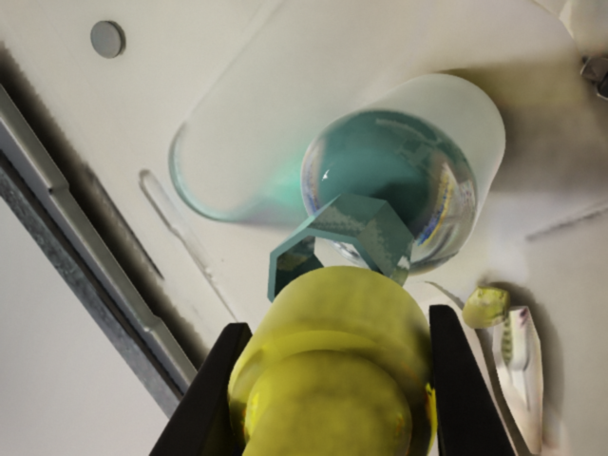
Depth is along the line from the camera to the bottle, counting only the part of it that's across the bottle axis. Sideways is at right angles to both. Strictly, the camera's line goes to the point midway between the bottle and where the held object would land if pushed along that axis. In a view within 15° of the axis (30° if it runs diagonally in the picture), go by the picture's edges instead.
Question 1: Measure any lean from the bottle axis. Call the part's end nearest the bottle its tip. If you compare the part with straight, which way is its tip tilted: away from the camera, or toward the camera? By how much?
Away from the camera, 11 degrees
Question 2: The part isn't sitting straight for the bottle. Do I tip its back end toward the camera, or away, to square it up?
Away
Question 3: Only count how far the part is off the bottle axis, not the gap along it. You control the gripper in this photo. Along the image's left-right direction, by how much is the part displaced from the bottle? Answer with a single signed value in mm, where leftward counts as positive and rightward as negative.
-8.7 mm
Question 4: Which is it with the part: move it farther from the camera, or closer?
Move it closer to the camera, 1.3 mm.
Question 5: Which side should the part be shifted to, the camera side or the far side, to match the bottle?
The camera side, 1.3 mm.
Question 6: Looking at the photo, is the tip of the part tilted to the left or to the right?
To the left.
